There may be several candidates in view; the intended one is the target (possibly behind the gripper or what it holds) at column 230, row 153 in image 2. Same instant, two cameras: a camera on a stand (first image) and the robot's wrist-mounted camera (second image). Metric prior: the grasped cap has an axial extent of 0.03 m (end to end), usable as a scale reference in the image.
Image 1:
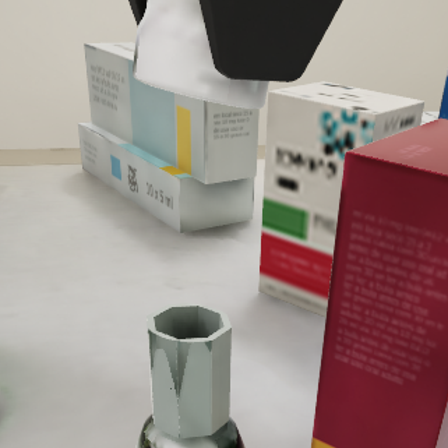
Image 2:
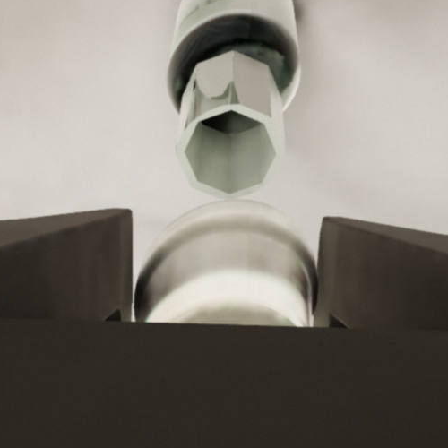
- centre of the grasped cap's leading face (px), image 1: (198, 93)
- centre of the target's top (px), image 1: (188, 321)
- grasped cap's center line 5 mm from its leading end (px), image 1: (203, 60)
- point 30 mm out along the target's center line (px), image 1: (186, 170)
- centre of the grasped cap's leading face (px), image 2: (226, 277)
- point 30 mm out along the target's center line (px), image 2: (228, 246)
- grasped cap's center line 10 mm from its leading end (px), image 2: (225, 308)
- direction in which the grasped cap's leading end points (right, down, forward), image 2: [-0.01, -0.32, 0.95]
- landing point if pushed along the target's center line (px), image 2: (230, 137)
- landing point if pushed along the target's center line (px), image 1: (200, 318)
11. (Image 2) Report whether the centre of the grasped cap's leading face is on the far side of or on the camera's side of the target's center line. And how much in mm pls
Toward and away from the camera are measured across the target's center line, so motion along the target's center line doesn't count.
2.7 mm to the camera's side
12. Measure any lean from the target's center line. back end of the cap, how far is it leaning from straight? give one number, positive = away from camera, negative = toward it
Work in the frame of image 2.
-11°
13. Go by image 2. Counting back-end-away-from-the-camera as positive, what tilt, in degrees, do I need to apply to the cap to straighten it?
11 degrees
